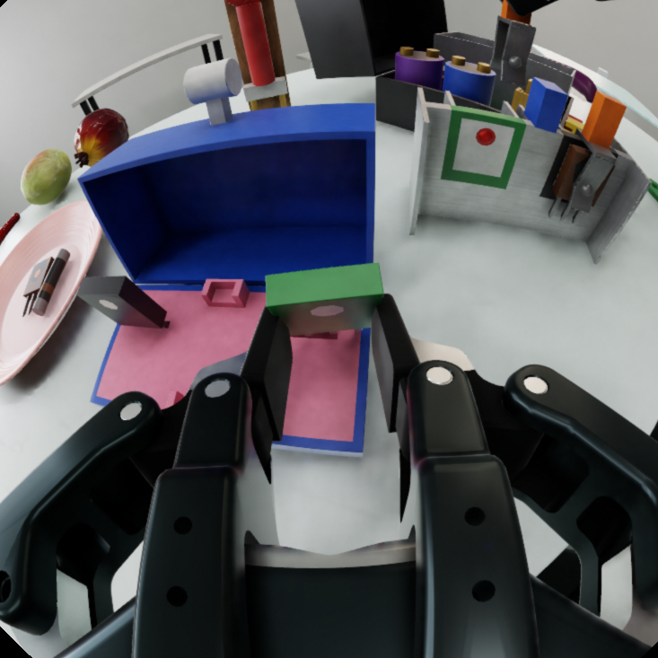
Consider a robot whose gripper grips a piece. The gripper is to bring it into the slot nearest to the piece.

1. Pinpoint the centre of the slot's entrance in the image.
x=308, y=333

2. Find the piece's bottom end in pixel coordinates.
x=333, y=332

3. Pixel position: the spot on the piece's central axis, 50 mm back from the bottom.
x=324, y=289

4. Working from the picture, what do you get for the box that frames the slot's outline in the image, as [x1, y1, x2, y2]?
[280, 328, 338, 339]

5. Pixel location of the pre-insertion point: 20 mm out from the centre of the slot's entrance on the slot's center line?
x=300, y=308

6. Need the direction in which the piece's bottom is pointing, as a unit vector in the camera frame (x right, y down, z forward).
[0.04, 0.28, 0.96]

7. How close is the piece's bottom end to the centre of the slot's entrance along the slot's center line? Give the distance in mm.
1.2 mm

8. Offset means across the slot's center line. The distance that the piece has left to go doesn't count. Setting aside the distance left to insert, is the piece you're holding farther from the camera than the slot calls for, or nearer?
Nearer

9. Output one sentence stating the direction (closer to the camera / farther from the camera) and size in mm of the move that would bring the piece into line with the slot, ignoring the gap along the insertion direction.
Move it 2.9 mm farther from the camera.

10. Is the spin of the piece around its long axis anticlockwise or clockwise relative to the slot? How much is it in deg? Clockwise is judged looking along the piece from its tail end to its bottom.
Anticlockwise, 10°

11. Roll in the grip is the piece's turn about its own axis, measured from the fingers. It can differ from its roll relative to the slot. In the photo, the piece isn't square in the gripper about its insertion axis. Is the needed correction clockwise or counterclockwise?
Clockwise

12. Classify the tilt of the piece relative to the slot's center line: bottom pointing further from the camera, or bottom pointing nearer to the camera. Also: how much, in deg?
Further, 15°

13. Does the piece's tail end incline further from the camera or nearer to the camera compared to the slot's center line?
Nearer

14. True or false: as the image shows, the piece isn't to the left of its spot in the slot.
True
